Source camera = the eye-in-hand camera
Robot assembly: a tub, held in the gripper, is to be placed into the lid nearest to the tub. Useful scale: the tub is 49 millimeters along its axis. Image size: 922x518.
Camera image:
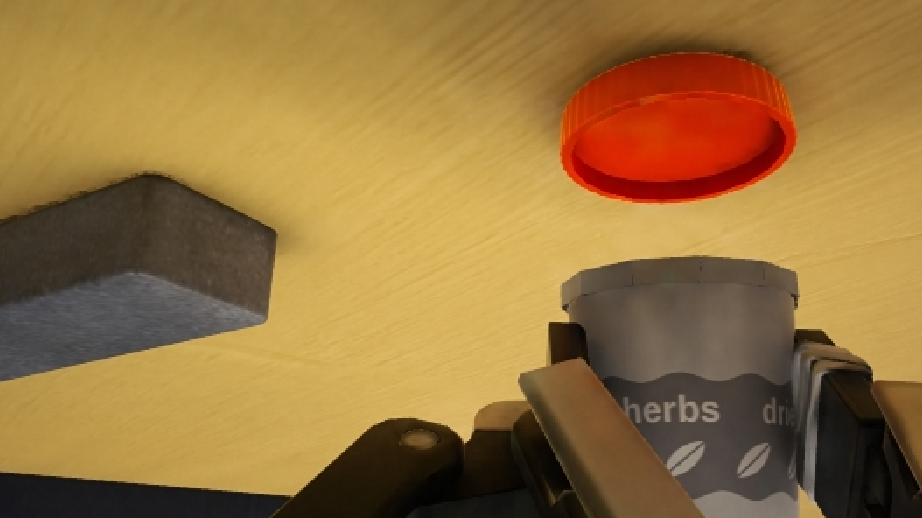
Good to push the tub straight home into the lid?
Not yet. Swing the tub's rear end 7° closer to the camera, pivoting on its leading end. Shift the tub 2.3 mm right and 10.6 mm farther from the camera. Then slide it straight in.
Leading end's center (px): x=677, y=285
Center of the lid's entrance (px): x=676, y=154
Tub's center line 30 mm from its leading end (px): x=686, y=444
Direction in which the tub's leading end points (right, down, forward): [0.01, -0.95, 0.33]
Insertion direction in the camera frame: [0.00, -0.90, 0.44]

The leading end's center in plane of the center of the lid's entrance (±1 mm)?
No
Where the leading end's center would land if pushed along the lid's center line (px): x=663, y=132
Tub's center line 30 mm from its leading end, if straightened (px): x=691, y=442
